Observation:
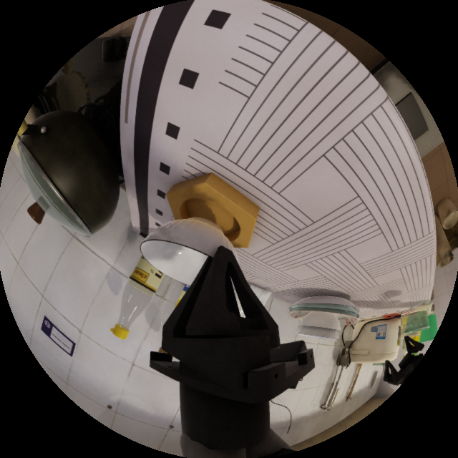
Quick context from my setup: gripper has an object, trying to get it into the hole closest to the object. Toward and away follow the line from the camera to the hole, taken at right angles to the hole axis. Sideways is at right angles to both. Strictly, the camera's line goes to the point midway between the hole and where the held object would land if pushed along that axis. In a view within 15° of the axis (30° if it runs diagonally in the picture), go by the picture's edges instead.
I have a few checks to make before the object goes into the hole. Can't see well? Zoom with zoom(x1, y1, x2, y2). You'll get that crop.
zoom(140, 170, 270, 300)
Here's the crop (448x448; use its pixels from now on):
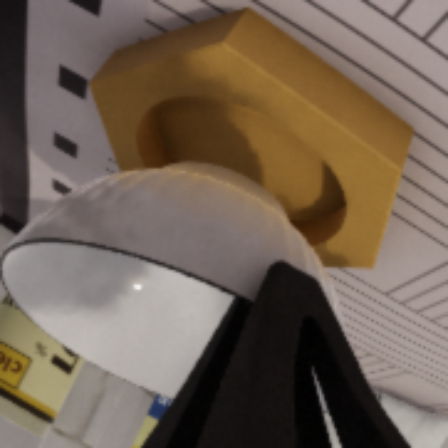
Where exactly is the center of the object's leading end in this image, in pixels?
(217, 213)
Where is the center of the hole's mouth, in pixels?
(236, 182)
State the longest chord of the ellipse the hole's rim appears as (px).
227 px
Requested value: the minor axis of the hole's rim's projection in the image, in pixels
123 px
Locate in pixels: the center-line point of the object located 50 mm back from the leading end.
(169, 336)
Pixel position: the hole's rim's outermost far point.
(213, 227)
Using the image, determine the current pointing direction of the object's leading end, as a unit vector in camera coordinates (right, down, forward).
[0.22, -0.76, 0.60]
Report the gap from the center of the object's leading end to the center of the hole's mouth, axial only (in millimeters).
12 mm
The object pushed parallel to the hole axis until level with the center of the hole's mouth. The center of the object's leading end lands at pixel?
(231, 187)
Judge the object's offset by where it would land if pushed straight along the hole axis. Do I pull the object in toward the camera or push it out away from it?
Pull it in toward the camera, 5 mm.
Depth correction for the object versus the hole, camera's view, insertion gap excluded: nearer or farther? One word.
nearer
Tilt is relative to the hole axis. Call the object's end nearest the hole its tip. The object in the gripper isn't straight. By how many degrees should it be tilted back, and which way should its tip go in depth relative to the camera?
5°, tip toward the camera
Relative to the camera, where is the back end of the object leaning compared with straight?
Toward the camera
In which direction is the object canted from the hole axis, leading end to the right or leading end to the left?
Left
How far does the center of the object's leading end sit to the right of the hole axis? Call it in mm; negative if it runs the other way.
-1
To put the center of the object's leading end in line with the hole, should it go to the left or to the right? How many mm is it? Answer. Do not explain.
Right, 1 mm
